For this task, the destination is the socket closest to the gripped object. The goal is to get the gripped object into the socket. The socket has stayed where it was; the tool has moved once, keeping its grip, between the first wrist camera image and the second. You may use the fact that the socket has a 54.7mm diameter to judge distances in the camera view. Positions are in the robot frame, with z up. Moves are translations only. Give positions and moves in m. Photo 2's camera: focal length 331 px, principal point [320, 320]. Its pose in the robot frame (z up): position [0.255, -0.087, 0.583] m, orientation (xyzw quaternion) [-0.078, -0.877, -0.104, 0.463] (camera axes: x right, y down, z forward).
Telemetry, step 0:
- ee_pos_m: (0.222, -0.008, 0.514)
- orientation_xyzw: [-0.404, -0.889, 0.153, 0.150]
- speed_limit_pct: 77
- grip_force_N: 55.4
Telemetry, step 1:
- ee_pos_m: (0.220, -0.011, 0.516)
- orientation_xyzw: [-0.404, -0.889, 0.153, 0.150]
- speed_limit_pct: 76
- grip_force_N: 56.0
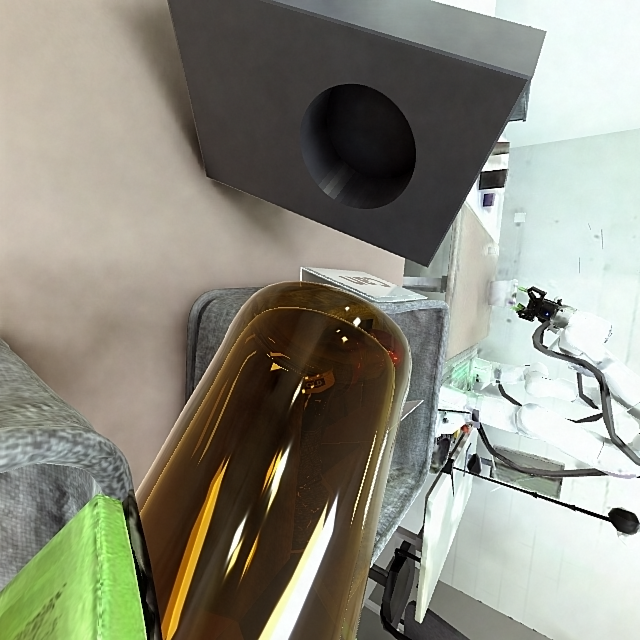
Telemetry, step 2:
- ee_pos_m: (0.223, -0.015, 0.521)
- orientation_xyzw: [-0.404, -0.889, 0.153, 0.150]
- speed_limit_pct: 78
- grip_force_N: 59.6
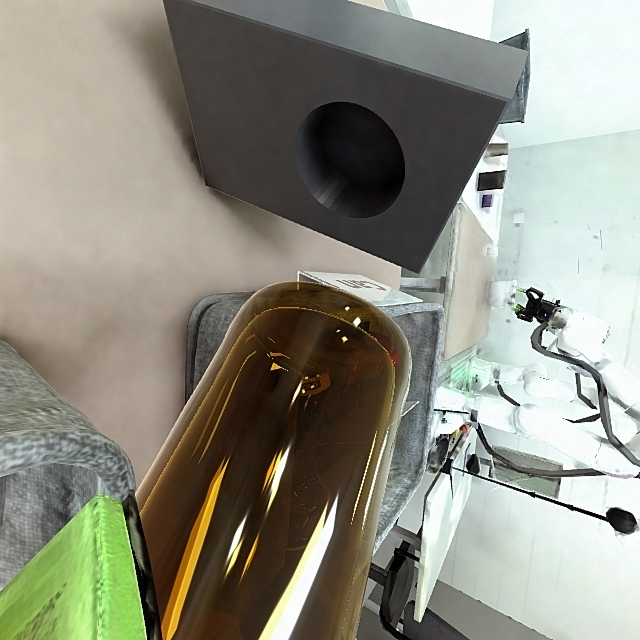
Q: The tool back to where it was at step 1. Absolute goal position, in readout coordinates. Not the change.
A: (0.220, -0.011, 0.516)
